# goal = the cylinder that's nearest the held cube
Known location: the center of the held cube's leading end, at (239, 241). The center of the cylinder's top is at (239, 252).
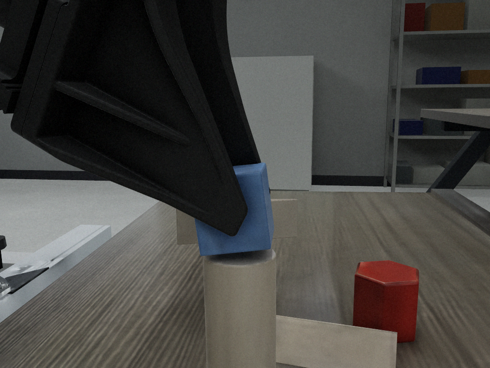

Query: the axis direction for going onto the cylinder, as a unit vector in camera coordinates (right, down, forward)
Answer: [0.01, 0.98, 0.19]
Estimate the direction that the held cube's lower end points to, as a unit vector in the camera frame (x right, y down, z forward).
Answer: [0.13, 0.98, 0.15]
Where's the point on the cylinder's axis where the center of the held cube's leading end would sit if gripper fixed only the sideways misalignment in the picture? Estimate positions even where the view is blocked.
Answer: (239, 242)
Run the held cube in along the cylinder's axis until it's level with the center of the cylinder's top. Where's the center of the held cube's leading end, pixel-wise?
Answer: (239, 251)
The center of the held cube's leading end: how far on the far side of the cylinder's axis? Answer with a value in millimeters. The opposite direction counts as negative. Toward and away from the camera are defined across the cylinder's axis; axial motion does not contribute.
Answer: 0.7
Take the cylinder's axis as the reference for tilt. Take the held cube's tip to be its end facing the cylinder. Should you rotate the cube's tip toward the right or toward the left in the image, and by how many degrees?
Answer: Toward the left, 7.1°
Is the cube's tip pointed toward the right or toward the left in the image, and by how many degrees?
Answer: Toward the right, 7.1°
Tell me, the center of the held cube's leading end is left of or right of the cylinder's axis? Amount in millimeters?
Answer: 0.1 mm right
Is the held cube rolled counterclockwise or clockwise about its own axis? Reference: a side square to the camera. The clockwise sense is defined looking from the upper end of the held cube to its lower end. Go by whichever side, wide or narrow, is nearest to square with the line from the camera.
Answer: Clockwise
